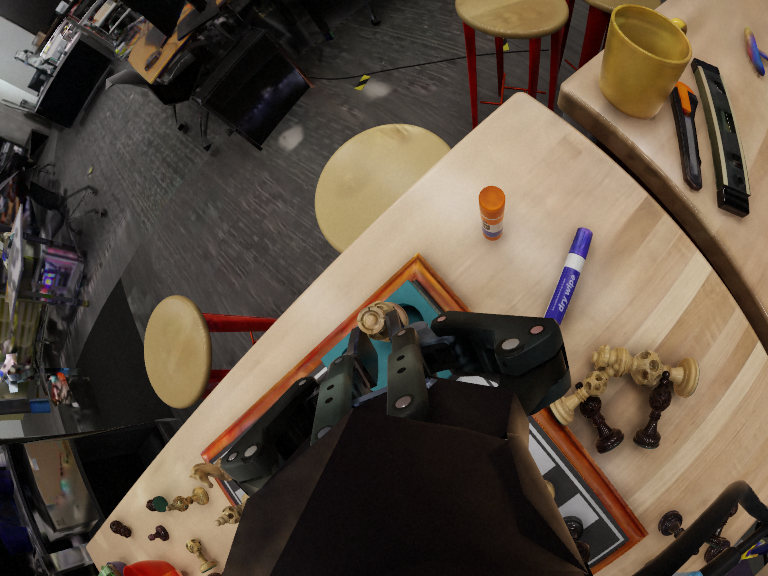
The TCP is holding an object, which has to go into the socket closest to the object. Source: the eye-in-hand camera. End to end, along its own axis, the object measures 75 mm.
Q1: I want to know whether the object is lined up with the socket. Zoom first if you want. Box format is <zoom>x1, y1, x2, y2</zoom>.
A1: <zoom>310, 260, 460, 410</zoom>
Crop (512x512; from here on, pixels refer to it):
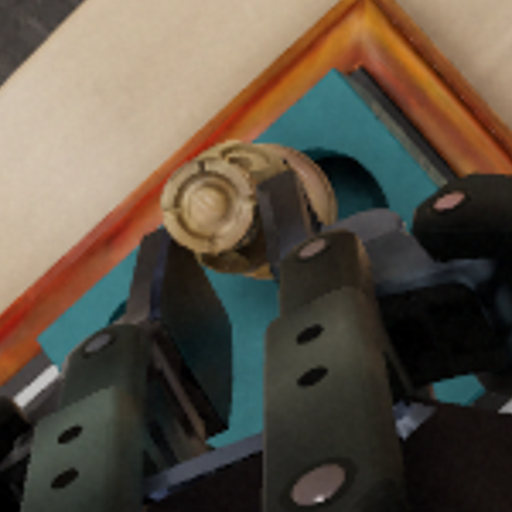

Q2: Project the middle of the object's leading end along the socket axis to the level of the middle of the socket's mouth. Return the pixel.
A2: (279, 213)

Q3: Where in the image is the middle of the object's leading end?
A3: (269, 211)

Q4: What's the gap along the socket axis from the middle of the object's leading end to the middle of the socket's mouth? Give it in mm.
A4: Unclear from nearly end-on: probably 0 to 17 mm. A look from the side would settle it.

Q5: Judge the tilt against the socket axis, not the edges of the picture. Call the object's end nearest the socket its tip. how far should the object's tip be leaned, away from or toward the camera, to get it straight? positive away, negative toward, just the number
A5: -9°

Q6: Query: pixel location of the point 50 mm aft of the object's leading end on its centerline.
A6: (231, 204)

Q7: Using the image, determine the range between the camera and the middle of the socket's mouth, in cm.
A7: 26.1 cm

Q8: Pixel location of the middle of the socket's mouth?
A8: (318, 220)

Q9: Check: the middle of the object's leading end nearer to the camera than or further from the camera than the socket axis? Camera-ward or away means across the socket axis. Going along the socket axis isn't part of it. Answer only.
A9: Further

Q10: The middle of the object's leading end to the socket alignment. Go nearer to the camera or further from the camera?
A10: Nearer
